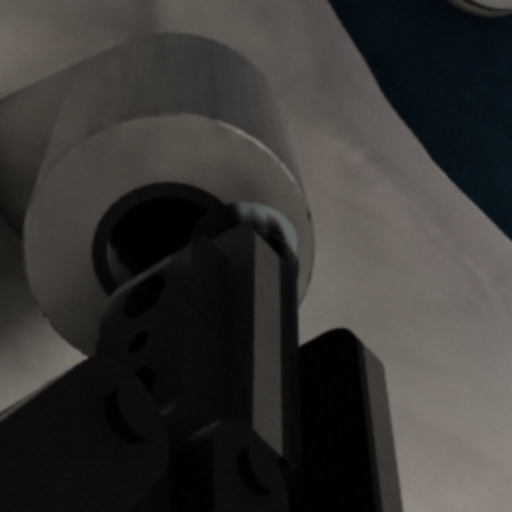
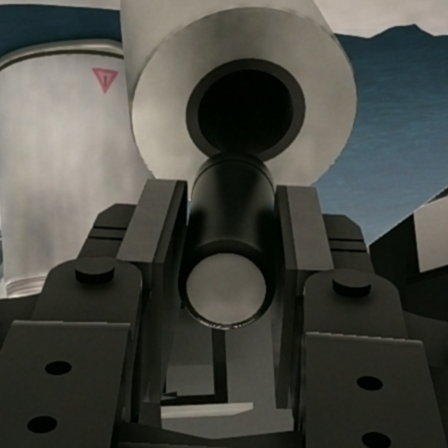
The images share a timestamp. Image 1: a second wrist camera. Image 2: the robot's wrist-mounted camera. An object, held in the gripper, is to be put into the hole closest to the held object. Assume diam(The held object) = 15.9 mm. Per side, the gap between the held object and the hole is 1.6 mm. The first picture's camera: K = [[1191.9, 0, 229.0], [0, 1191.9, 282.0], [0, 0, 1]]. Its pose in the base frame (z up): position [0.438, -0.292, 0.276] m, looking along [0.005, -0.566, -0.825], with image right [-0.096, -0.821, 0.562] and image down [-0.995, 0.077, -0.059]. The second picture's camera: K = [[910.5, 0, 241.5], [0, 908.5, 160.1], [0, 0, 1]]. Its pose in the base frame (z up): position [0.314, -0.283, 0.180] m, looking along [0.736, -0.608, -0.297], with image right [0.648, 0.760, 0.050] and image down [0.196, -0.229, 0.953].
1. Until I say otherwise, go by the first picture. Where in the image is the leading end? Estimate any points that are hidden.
x=244, y=244
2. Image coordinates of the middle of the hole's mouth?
x=169, y=254
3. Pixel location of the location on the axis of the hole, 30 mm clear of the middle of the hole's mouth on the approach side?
x=166, y=345
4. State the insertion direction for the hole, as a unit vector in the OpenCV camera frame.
[-0.03, -0.43, 0.90]
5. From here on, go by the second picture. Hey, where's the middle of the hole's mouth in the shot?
x=246, y=114
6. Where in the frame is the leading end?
x=233, y=188
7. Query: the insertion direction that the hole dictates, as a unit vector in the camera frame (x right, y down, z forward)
[-0.15, -0.50, 0.85]
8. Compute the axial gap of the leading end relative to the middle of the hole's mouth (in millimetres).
8 mm
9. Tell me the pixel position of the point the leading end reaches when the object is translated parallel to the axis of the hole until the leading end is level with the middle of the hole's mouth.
x=227, y=167
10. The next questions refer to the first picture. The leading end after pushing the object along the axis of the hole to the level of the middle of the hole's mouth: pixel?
x=241, y=222
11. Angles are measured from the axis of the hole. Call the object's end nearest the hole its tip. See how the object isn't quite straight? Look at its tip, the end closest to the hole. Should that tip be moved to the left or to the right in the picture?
Left
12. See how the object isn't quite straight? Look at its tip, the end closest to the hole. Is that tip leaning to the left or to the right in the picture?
Right
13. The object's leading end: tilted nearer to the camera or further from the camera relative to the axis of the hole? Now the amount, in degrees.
Nearer, 15 deg
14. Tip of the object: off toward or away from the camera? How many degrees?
Toward, 15°
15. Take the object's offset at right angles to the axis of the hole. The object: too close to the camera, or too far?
Too close
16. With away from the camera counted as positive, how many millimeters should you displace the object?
5 mm
